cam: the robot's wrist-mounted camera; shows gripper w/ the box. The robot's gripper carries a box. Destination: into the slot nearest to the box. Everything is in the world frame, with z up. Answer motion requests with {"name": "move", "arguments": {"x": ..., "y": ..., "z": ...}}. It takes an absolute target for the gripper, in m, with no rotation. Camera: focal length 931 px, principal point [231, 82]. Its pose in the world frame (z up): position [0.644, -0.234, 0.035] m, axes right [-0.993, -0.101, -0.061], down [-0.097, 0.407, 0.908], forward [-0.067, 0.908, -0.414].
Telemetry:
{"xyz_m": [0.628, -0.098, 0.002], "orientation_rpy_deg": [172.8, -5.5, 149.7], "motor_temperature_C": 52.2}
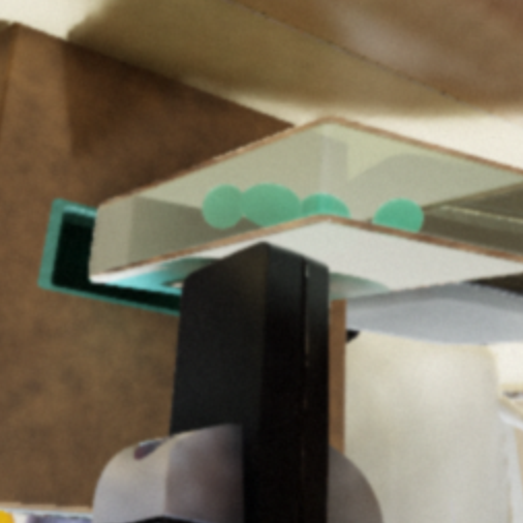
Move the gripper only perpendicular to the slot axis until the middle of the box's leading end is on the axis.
{"name": "move", "arguments": {"x": 0.632, "y": -0.100, "z": 0.004}}
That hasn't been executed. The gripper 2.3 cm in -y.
{"name": "move", "arguments": {"x": 0.628, "y": -0.121, "z": 0.002}}
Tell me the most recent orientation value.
[172.8, -5.5, 149.7]
